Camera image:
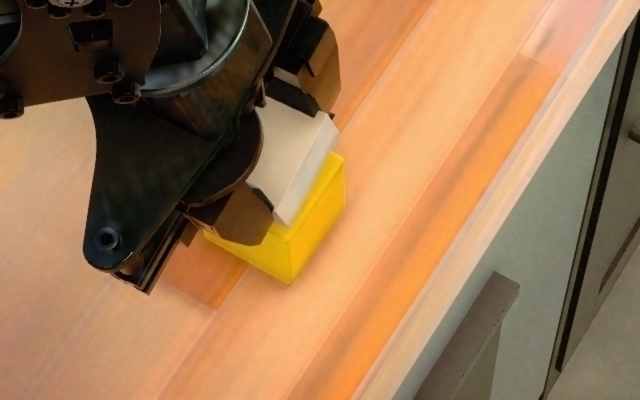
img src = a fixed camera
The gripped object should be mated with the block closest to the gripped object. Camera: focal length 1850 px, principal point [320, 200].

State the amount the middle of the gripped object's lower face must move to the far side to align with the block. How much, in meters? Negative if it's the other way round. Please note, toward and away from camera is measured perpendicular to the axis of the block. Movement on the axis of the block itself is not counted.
0.000
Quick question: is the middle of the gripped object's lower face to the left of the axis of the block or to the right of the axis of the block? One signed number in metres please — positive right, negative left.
0.000
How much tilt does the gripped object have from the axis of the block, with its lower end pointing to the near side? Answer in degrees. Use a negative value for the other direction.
-7
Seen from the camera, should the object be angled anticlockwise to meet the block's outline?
No
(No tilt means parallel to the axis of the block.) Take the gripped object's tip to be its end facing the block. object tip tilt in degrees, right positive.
13
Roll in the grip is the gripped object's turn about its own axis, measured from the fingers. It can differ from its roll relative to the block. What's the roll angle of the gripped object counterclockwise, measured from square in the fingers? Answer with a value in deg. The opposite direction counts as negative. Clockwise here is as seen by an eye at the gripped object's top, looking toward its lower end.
2
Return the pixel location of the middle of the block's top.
[269, 173]
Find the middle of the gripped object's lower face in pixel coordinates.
[267, 159]
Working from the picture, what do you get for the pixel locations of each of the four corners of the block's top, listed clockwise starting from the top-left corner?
[253, 107], [346, 157], [287, 242], [192, 190]
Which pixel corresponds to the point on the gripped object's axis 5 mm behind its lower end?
[262, 153]
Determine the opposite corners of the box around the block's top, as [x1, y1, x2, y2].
[192, 107, 346, 242]
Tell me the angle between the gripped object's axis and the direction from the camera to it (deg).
24
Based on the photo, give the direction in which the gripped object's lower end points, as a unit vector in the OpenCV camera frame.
[0.23, 0.30, 0.93]
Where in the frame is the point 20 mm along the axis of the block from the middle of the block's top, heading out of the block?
[266, 137]
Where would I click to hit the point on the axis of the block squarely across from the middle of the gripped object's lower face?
[268, 158]
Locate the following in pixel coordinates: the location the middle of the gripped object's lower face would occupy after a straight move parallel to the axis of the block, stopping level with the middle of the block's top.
[269, 175]
